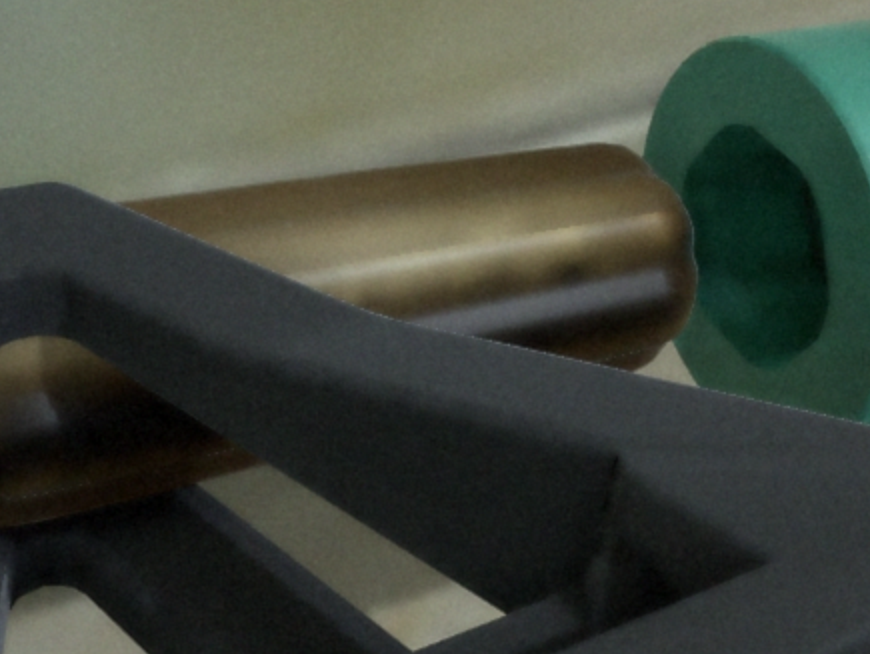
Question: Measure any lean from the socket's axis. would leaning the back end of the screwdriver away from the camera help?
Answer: no
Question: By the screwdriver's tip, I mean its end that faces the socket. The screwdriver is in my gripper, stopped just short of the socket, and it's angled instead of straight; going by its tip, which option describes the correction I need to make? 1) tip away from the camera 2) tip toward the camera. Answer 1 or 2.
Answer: 1
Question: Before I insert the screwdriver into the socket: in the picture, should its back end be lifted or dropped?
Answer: Dropped
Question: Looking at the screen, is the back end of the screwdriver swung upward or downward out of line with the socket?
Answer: upward
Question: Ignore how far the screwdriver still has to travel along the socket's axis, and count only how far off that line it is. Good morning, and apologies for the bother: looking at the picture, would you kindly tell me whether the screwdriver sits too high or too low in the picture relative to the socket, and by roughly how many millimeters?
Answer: Too high, by 2 mm
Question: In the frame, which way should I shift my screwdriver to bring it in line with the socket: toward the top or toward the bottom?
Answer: bottom
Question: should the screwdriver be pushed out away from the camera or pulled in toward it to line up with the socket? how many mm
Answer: pulled in toward the camera, 2 mm
